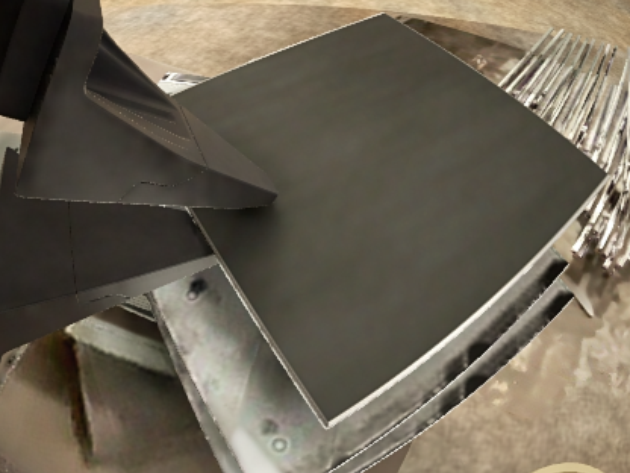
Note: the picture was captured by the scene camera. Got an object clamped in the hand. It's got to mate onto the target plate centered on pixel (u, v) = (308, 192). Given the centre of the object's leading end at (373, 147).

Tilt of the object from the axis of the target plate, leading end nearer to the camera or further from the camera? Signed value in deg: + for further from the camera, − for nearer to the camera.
+4
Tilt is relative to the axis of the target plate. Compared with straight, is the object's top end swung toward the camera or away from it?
The top end is swung toward the camera.
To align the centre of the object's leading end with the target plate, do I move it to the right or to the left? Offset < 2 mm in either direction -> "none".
Left
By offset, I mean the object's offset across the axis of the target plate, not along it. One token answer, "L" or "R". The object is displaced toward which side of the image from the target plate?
R
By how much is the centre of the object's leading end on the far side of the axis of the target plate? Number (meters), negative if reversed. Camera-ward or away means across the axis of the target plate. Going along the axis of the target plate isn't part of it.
+0.0089
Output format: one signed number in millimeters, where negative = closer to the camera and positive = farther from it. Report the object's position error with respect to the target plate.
8.9
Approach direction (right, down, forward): [0.06, 0.70, 0.71]
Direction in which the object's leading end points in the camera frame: [0.11, 0.66, 0.74]
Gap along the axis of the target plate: 0.0168 m
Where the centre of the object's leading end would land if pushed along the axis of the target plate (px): (366, 182)
